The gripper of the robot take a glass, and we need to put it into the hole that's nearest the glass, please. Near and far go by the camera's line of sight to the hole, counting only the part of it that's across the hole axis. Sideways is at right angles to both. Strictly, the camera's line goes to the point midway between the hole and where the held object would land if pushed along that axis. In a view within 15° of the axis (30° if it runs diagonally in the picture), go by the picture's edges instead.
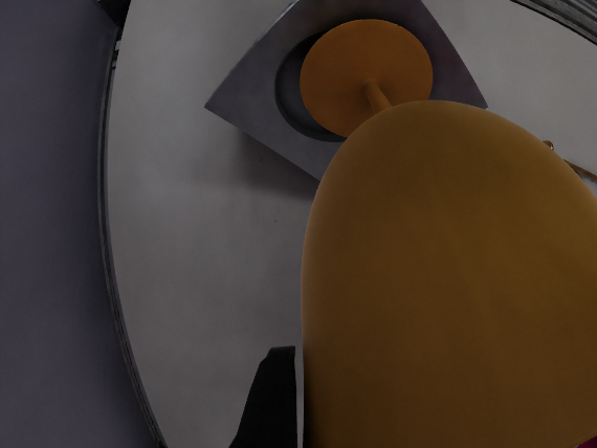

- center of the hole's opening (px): x=340, y=90
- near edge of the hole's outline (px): x=314, y=34
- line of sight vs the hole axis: 26.0°
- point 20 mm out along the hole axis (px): x=344, y=105
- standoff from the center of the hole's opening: 9.9 mm
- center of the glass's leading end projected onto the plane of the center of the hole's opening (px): x=364, y=76
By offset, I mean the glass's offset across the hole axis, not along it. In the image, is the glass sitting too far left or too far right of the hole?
Right
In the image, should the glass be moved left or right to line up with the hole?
Left
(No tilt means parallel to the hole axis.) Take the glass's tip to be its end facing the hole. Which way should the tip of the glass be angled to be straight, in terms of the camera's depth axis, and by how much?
Toward the camera, 2.3°
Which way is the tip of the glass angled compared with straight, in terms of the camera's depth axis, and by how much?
Away from the camera, 2.3°
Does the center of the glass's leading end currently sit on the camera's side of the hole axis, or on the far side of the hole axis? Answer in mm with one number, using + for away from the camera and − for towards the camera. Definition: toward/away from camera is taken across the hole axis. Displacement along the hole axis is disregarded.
-3.5
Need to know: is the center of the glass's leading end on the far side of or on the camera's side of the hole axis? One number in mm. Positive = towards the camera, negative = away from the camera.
3.5
